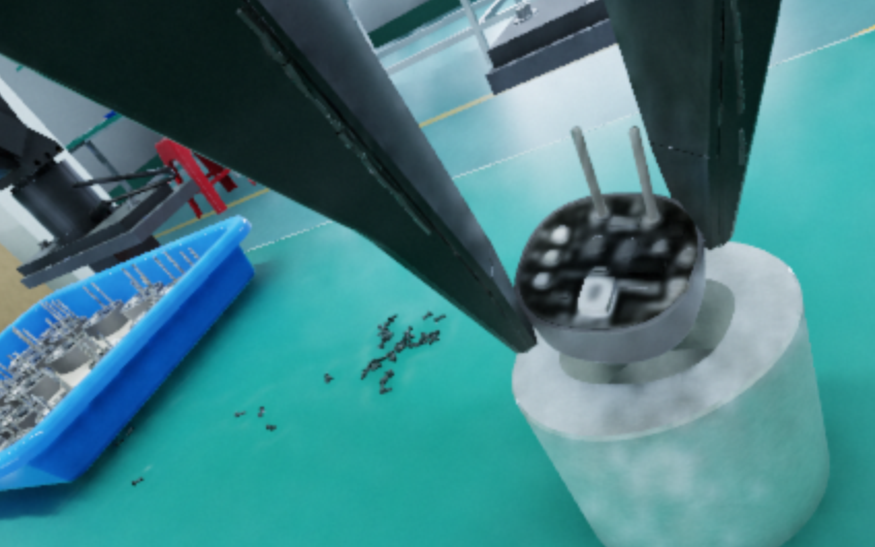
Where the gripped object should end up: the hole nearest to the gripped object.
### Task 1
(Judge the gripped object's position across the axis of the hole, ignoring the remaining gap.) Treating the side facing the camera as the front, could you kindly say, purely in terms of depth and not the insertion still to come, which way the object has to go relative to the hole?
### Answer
Toward the front
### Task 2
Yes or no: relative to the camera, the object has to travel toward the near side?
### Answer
Yes
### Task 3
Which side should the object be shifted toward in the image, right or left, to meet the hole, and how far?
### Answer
Right, 1.9 mm
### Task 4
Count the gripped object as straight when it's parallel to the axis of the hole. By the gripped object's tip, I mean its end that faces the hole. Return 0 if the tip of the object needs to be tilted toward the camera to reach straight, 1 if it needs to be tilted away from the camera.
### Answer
0
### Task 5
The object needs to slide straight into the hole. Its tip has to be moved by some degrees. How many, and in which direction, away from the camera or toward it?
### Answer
21 degrees, toward the camera.
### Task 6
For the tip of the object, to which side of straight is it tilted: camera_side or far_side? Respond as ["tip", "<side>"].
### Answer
["tip", "far_side"]
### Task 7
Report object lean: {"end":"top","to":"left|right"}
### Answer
{"end":"top","to":"right"}
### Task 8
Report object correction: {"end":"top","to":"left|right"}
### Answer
{"end":"top","to":"left"}
